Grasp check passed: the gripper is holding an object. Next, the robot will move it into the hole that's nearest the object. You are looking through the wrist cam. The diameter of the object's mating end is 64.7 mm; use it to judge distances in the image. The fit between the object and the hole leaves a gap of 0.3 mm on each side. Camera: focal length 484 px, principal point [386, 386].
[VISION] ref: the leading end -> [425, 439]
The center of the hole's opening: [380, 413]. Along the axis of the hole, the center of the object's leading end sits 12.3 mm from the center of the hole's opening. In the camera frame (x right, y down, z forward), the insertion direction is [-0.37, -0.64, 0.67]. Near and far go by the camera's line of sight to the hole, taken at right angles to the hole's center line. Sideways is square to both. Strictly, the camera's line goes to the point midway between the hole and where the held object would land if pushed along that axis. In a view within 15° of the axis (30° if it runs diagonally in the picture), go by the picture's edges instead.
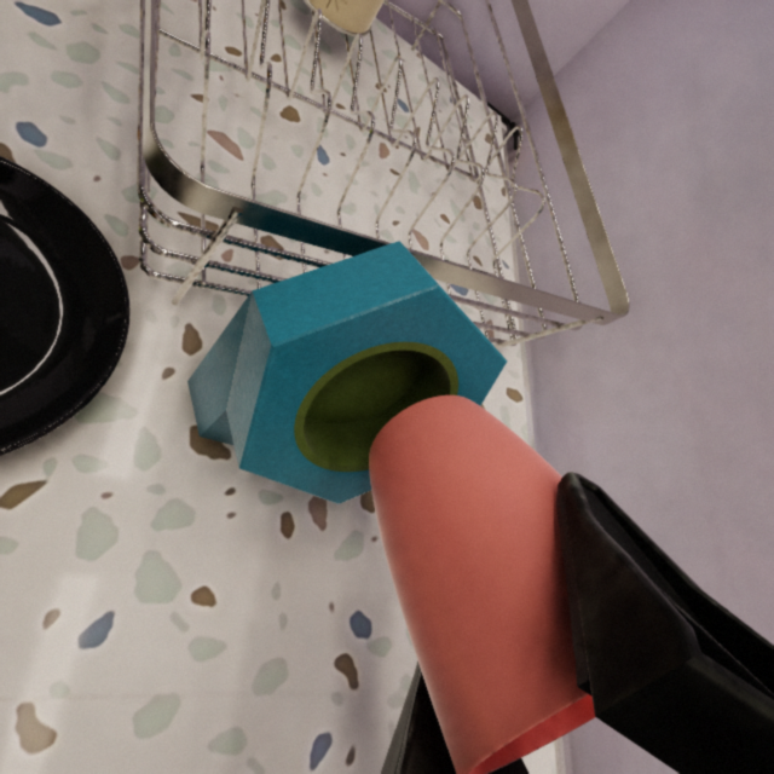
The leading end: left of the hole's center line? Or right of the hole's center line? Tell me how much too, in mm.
right, 11.0 mm

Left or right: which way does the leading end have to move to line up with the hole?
left

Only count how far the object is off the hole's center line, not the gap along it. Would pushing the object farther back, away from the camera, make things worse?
Yes

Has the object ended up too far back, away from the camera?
Yes
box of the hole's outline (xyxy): [303, 350, 450, 466]
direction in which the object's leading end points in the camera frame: [-0.37, -0.65, 0.67]
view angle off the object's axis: 56 degrees
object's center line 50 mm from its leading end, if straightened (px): [484, 539]
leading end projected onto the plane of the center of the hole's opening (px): [413, 419]
